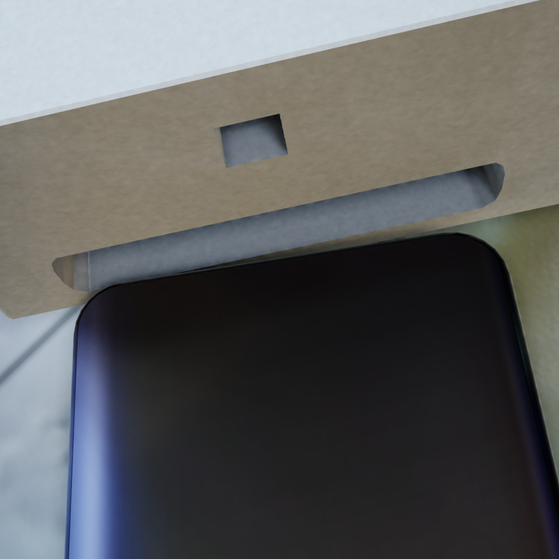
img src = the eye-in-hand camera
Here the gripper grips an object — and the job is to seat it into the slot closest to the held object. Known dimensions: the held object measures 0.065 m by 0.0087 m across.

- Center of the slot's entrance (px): [276, 232]
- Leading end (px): [279, 264]
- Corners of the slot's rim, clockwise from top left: [45, 260], [507, 160], [498, 204], [74, 294]
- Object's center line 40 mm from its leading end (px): [304, 541]
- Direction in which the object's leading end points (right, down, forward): [-0.06, -0.89, 0.44]
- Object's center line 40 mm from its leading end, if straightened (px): [331, 534]
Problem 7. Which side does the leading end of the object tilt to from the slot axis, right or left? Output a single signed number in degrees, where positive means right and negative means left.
5.2
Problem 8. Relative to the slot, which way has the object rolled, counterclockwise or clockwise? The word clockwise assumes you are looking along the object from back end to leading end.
Counterclockwise
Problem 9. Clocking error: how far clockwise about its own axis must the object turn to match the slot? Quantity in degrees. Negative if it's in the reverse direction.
3.4
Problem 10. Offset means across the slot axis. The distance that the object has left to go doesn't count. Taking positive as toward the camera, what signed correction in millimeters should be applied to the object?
+4 mm
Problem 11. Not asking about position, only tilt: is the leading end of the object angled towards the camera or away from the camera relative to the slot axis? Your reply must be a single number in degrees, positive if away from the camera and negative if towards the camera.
-3.7
